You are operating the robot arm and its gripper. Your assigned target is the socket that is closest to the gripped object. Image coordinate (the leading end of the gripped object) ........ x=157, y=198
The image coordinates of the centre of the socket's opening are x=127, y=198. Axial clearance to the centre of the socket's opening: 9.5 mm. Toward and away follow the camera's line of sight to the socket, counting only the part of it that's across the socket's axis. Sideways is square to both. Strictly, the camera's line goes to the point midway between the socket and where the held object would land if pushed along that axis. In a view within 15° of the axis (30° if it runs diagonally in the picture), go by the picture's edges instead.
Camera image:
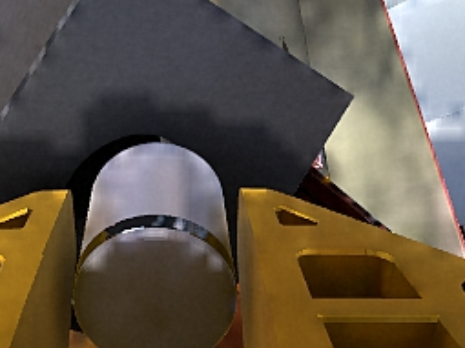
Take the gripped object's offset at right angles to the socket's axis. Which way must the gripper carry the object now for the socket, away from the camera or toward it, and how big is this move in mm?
Away from the camera, 4 mm.
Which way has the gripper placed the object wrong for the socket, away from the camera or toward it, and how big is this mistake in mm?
Toward the camera, 4 mm.
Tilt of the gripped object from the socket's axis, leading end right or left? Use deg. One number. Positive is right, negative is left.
22
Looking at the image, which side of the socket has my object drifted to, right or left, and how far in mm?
Right, 4 mm
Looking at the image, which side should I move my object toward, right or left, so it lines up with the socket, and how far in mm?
Left, 4 mm
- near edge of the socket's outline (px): x=94, y=151
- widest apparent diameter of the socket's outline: 146 px
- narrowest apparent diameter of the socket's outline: 109 px
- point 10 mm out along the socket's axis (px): x=150, y=233
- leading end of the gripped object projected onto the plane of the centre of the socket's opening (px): x=135, y=168
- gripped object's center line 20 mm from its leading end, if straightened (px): x=217, y=281
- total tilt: 25 degrees
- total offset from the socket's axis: 6 mm
